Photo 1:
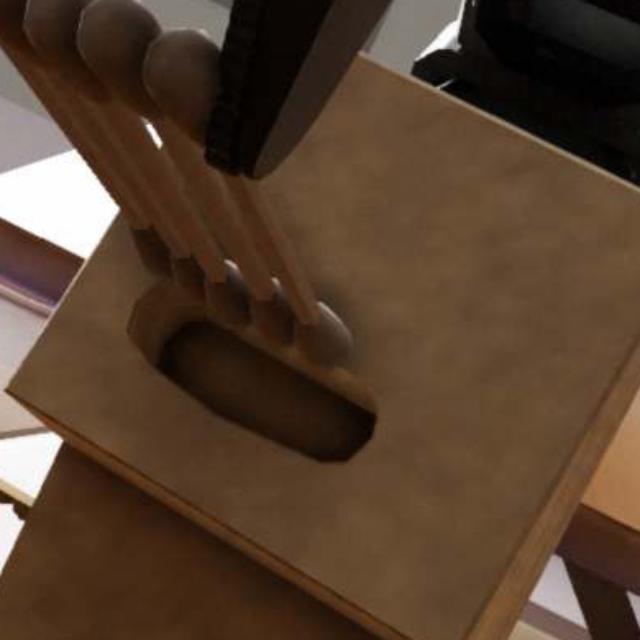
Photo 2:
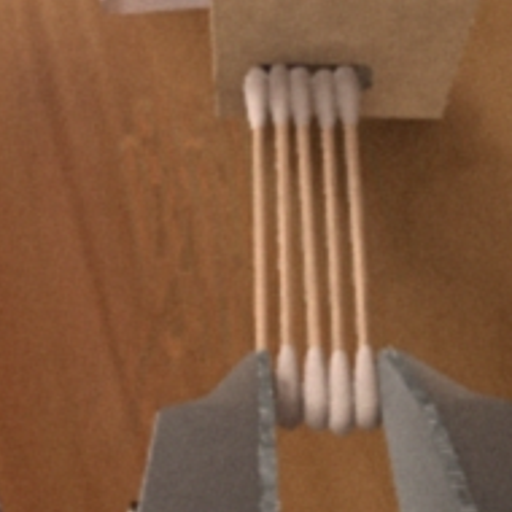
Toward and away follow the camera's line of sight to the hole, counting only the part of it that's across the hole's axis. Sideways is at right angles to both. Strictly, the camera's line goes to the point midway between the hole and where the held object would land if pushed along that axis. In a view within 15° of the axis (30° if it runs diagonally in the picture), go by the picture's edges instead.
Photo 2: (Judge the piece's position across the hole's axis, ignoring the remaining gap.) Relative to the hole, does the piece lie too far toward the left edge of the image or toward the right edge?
It lies too far toward the left edge.
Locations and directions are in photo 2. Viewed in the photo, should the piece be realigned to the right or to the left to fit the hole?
Right
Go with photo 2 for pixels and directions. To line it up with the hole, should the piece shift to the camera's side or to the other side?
the other side
